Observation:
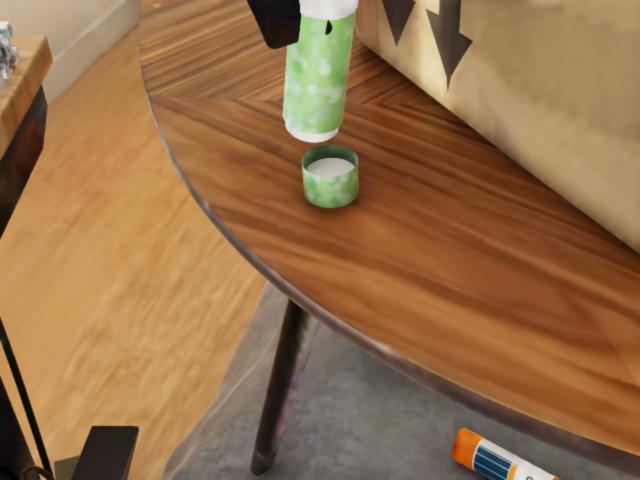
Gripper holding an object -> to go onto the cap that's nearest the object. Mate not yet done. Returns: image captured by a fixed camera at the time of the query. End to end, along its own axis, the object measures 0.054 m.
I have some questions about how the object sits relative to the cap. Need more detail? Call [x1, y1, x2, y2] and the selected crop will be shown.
[130, 10, 430, 310]
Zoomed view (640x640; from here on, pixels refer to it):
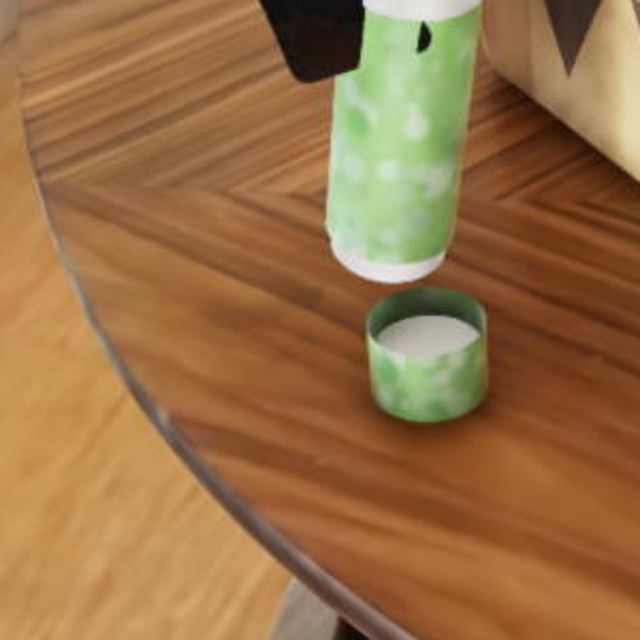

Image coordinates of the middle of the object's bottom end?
(387, 253)

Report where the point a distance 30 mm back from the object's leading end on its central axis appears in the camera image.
(403, 69)

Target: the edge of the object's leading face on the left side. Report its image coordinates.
(331, 251)

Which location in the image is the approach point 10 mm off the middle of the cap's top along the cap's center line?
(425, 292)

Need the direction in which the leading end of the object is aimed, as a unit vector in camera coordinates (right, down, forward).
[-0.08, 0.73, 0.68]

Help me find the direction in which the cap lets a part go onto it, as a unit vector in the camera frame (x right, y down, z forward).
[0.05, 0.75, 0.66]

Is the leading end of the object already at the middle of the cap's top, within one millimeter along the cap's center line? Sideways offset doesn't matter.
No

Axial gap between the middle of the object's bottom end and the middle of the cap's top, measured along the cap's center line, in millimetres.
22.2 mm

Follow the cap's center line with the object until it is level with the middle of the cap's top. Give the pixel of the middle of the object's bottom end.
(396, 375)

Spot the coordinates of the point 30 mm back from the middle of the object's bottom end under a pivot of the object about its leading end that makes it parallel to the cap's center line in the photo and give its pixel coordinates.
(374, 66)

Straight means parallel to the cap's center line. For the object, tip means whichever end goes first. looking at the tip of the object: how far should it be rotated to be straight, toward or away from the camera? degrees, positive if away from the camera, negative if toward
-2°

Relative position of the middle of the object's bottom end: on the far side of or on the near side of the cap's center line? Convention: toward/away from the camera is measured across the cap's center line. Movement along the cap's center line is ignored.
Near side

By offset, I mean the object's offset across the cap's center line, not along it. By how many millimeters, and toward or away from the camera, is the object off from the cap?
6.7 mm toward the camera.

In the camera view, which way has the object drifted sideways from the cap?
To the left

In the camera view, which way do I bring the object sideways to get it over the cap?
To the right

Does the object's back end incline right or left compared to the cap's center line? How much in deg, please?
Right, 7°

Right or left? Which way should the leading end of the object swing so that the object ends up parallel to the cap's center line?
Right
